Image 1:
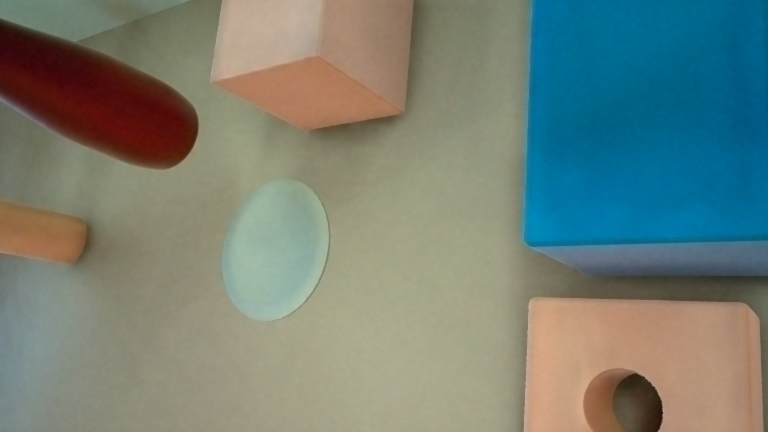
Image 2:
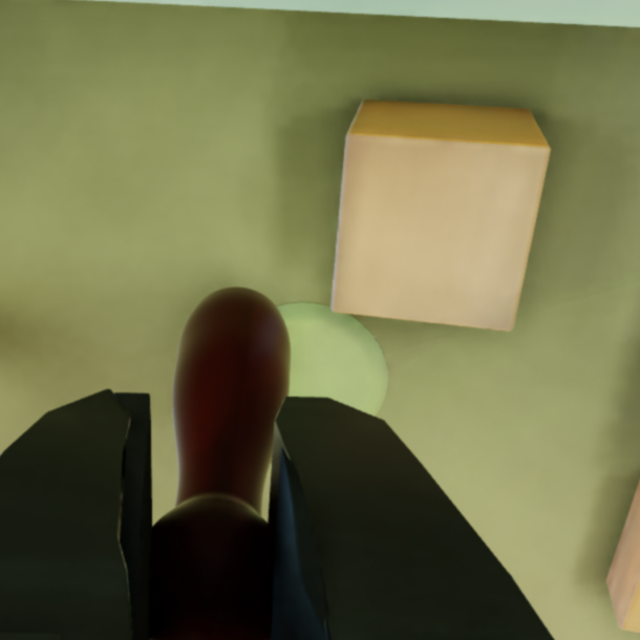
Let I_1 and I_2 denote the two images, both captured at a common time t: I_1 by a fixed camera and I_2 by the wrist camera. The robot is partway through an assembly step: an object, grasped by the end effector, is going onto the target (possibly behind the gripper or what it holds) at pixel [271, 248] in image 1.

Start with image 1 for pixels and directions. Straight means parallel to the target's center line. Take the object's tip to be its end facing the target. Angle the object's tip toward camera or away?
toward
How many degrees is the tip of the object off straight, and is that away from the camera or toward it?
10°, away from the camera
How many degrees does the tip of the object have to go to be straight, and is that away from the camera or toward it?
10°, toward the camera
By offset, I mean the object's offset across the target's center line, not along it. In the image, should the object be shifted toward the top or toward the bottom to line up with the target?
Toward the bottom
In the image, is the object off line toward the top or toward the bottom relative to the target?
Toward the top
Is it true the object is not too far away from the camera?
No
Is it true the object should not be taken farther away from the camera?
Yes
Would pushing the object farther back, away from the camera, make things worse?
Yes
